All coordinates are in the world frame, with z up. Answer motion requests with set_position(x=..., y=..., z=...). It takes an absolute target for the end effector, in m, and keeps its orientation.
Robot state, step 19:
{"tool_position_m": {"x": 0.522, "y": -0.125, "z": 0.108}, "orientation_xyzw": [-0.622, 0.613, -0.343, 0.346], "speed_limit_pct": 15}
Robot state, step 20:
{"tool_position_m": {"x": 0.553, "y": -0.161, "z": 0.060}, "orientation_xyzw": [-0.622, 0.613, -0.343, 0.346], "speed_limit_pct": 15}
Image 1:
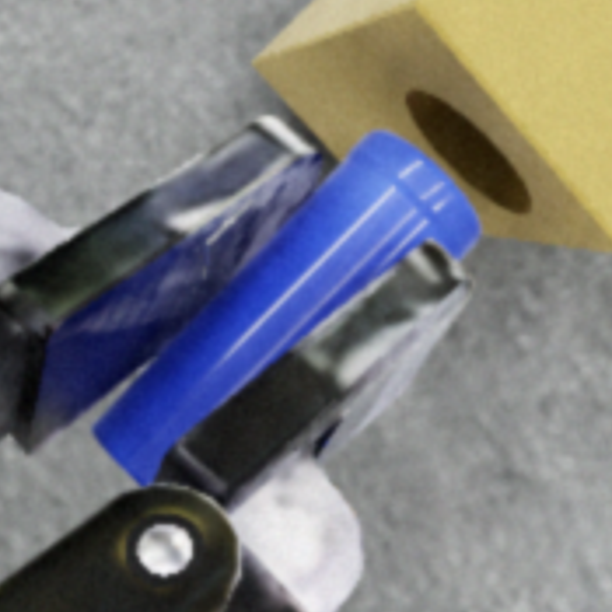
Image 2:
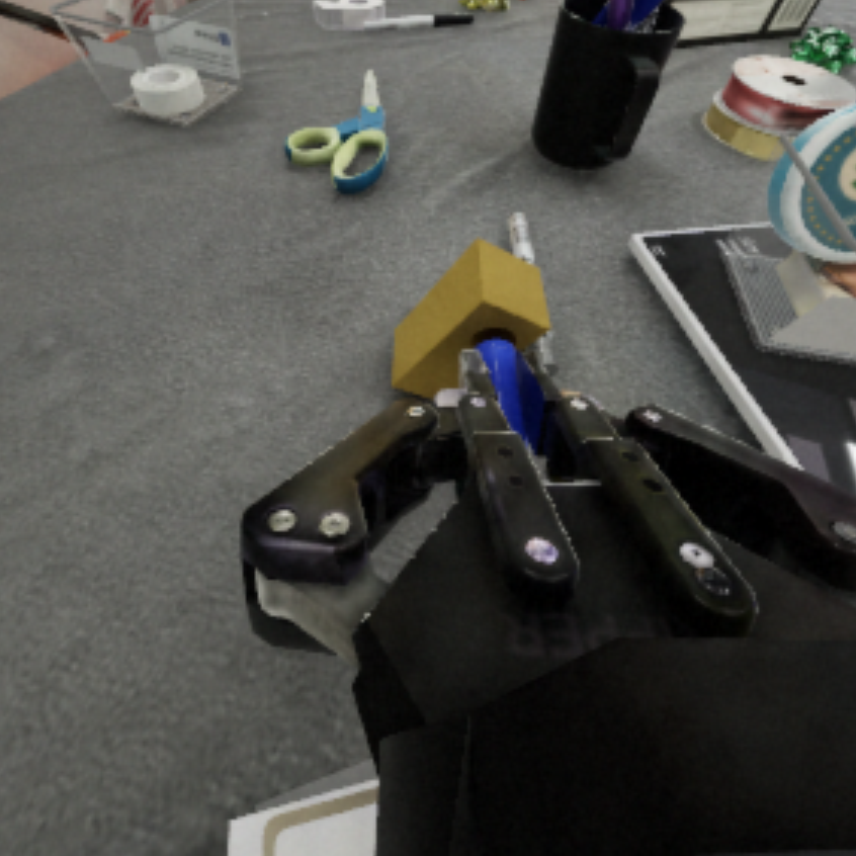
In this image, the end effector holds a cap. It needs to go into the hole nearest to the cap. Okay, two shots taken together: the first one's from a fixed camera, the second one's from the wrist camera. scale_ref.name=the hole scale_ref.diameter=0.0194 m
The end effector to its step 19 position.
set_position(x=0.522, y=-0.125, z=0.108)

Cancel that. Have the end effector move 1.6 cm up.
set_position(x=0.553, y=-0.161, z=0.076)
